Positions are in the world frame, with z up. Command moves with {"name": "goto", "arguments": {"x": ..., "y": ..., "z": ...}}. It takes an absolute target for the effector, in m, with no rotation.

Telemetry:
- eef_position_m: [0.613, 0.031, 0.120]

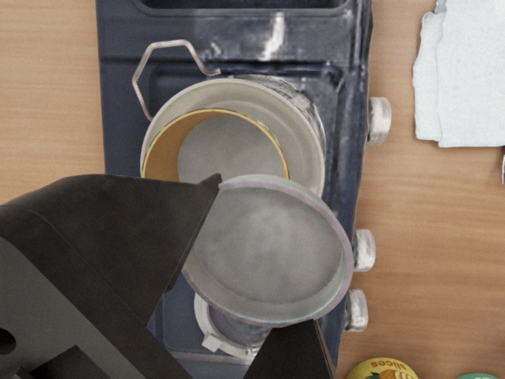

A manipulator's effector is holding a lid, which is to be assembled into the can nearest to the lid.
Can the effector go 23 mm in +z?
{"name": "goto", "arguments": {"x": 0.613, "y": 0.031, "z": 0.143}}
